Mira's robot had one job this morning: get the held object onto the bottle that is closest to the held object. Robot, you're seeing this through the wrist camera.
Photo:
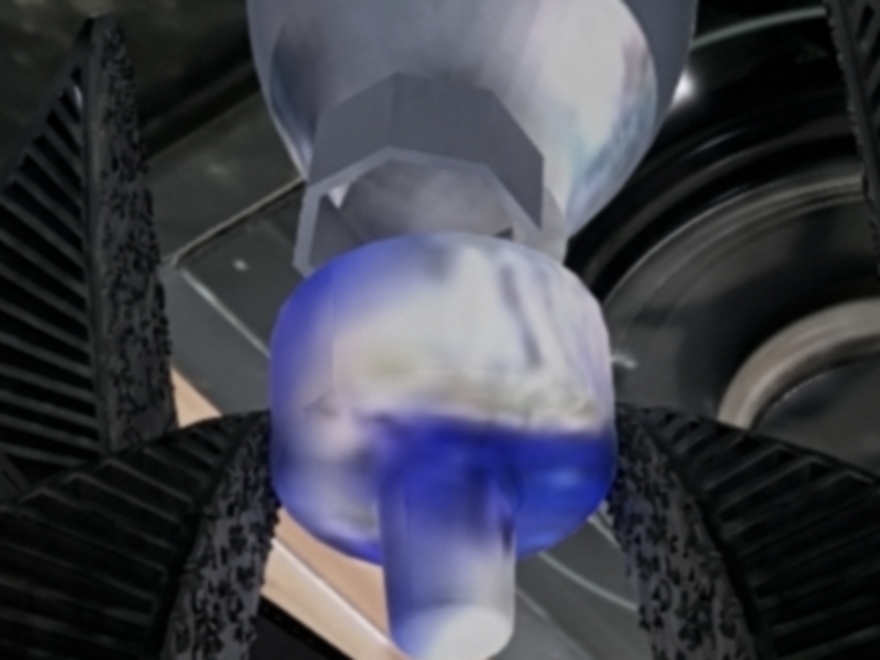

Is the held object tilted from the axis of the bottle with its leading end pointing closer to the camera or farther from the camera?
Closer
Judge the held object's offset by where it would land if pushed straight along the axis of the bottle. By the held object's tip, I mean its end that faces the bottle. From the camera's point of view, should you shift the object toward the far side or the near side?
The far side
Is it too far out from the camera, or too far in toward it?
Too far in toward the camera, 6 mm.
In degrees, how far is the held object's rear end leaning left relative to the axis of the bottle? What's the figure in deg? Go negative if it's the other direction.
-6
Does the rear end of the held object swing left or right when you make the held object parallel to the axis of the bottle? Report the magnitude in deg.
Left, 6 deg
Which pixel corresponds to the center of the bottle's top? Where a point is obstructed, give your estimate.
(416, 248)
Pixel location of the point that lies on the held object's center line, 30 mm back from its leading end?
(451, 626)
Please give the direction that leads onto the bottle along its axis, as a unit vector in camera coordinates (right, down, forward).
[0.04, -0.68, 0.73]
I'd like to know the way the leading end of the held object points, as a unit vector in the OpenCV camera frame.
[-0.05, -0.78, 0.63]
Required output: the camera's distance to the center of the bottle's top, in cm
21.9 cm
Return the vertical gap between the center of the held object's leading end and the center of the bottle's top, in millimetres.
20 mm
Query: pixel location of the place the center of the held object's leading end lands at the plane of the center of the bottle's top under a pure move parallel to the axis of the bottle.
(451, 203)
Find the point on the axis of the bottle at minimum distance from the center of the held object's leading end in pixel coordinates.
(401, 389)
